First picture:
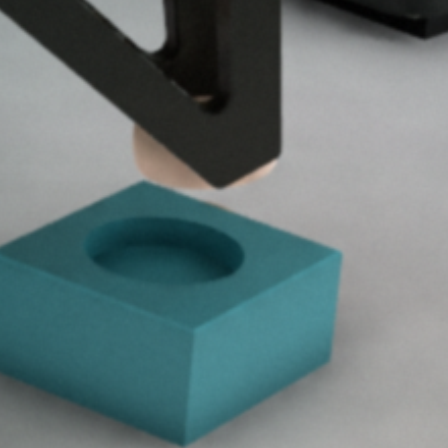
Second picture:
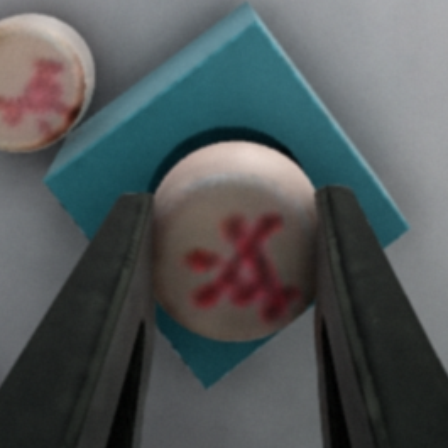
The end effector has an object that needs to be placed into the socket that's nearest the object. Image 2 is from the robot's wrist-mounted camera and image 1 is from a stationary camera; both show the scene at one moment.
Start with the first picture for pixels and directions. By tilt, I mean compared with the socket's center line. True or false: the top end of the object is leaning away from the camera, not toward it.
True
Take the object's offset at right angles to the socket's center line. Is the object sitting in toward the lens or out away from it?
out
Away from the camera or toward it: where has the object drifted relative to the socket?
Away from it
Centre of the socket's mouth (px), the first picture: (164, 249)
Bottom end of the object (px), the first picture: (206, 167)
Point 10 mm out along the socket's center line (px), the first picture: (168, 200)
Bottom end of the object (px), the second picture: (236, 218)
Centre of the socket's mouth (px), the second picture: (228, 209)
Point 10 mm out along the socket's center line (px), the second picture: (231, 239)
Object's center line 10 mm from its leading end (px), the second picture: (234, 260)
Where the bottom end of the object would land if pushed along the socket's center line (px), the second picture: (231, 172)
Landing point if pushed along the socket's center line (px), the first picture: (198, 248)
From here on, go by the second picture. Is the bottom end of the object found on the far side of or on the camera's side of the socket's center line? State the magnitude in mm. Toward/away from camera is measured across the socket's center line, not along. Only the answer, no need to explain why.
Camera's side, 6.5 mm
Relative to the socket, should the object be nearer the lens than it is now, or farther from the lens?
Farther
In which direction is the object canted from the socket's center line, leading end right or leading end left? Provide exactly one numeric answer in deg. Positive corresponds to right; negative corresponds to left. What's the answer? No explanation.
+5.0
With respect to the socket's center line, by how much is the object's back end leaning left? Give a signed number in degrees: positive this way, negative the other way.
+5.0
